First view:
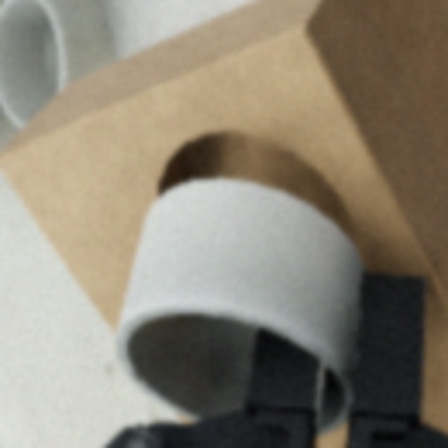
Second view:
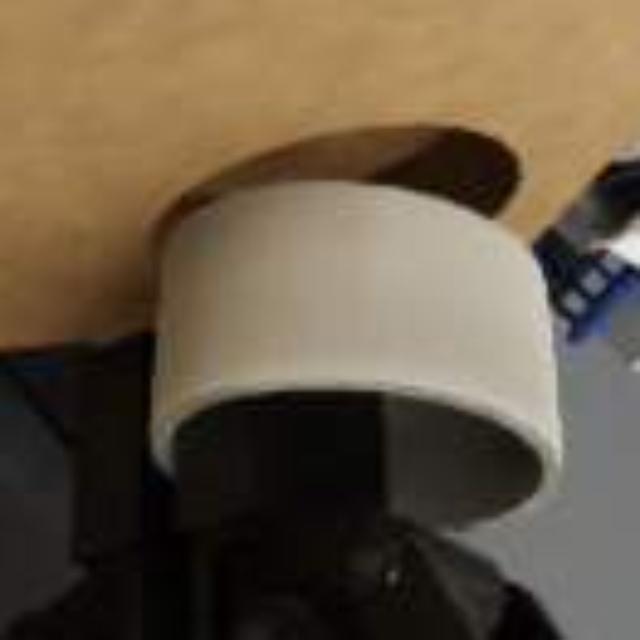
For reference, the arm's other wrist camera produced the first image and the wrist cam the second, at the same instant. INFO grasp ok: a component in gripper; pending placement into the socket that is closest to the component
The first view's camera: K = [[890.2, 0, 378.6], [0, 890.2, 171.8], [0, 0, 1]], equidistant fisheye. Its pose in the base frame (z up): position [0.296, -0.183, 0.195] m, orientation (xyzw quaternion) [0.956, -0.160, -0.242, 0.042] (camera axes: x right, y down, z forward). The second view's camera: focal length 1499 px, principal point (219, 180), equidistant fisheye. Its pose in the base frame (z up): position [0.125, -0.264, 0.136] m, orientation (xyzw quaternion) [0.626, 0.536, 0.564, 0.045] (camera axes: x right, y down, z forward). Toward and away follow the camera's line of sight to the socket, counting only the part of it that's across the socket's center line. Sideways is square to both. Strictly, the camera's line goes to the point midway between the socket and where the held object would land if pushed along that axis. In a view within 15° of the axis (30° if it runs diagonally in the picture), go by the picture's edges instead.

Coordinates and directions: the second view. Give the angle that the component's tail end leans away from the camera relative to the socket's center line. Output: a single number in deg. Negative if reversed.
-12

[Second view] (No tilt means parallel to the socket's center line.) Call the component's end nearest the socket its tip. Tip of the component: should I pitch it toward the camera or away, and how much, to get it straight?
Toward, 12°

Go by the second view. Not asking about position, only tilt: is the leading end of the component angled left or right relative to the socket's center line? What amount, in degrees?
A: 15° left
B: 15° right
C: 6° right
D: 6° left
B

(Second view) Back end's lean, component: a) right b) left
b

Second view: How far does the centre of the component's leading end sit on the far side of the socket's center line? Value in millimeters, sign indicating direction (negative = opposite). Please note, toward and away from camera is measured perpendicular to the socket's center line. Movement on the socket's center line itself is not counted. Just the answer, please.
2
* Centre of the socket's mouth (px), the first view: (259, 244)
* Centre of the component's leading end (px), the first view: (256, 261)
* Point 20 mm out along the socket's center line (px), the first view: (214, 340)
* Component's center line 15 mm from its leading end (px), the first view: (241, 362)
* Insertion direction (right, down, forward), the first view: [0.17, -0.51, 0.84]
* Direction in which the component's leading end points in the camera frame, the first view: [0.05, -0.76, 0.65]
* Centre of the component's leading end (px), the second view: (358, 281)
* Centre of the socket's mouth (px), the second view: (341, 216)
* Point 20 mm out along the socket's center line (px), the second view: (412, 426)
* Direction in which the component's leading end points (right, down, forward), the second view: [0.04, -0.80, 0.60]
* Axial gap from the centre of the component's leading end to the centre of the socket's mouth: 6 mm
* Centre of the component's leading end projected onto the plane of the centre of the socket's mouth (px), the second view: (339, 226)
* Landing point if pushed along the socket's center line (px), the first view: (268, 237)

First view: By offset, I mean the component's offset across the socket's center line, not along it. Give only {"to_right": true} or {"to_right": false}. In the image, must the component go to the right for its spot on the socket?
{"to_right": false}

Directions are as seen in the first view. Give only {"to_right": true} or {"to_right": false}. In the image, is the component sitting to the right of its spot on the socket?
{"to_right": true}
